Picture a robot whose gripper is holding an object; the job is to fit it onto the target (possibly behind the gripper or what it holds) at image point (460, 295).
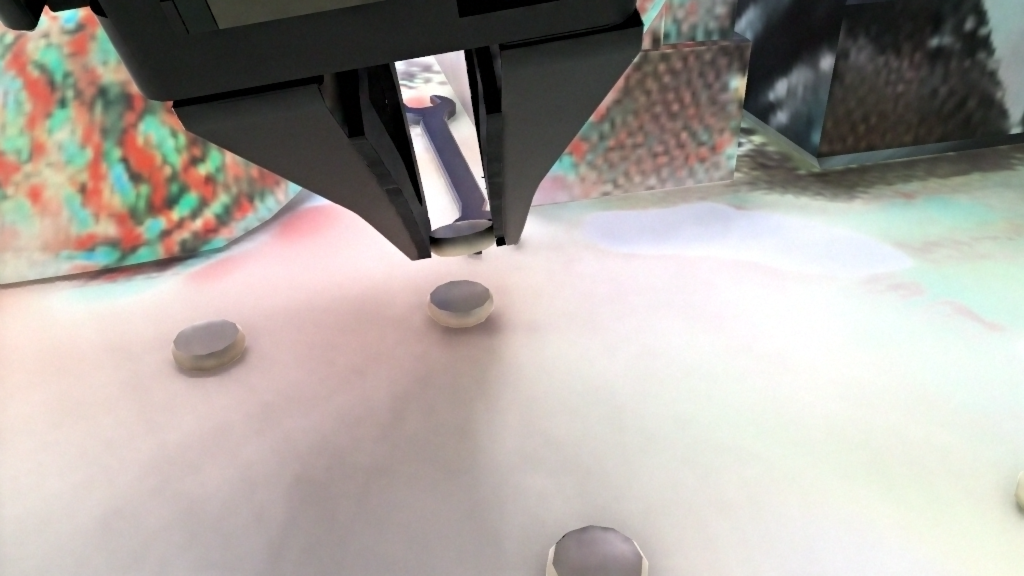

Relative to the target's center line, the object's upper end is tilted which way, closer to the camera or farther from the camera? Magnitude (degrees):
14.4° farther
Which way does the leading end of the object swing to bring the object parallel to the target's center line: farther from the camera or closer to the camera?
farther
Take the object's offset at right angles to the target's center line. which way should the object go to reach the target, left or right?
left
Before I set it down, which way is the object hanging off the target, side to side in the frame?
Right
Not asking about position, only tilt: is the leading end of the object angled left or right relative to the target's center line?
right
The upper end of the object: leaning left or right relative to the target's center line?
left
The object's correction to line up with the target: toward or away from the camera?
Away
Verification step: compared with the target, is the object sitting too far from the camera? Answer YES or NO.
NO
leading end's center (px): (464, 247)
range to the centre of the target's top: 19.3 cm
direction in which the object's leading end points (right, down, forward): [0.16, 0.94, 0.30]
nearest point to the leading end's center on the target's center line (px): (456, 244)
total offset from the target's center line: 2.5 mm
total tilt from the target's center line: 16.0°
